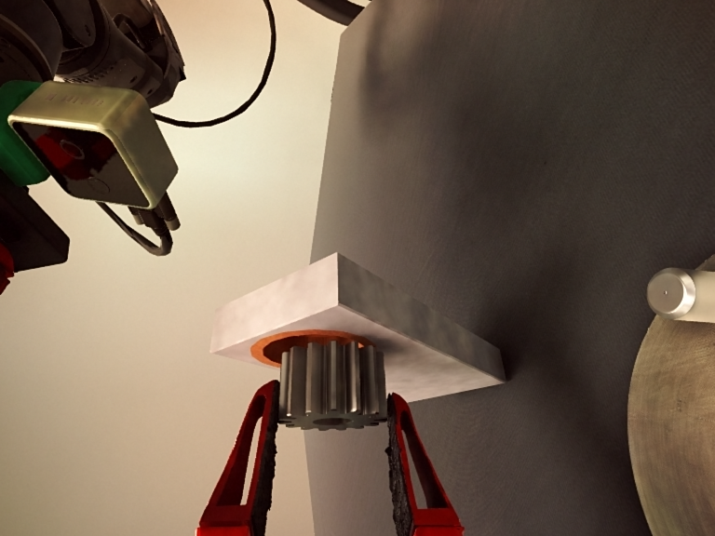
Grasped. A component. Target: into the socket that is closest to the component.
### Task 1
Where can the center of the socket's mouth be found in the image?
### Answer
(314, 352)
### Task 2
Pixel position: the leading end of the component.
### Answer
(332, 357)
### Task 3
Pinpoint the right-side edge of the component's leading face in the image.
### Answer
(384, 357)
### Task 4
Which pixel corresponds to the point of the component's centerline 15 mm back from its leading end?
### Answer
(332, 394)
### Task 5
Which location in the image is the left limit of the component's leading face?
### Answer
(280, 358)
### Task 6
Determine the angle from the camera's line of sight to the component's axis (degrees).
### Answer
72
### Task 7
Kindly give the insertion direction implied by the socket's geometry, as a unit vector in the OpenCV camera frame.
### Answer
[-0.04, -0.87, 0.49]
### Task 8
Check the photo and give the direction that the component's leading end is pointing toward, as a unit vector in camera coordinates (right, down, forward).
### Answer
[-0.03, -0.87, 0.50]
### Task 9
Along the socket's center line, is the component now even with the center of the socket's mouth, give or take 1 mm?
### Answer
No
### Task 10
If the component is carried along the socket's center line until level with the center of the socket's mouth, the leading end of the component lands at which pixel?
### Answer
(332, 347)
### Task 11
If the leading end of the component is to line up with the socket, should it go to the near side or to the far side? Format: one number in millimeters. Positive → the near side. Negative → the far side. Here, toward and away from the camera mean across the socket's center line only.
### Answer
-6.1
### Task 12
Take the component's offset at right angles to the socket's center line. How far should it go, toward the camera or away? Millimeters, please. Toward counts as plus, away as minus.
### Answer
-6.1 mm
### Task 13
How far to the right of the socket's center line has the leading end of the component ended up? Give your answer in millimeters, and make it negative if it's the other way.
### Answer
7.7
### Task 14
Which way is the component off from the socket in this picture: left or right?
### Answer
right
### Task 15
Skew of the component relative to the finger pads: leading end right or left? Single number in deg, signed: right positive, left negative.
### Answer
-1
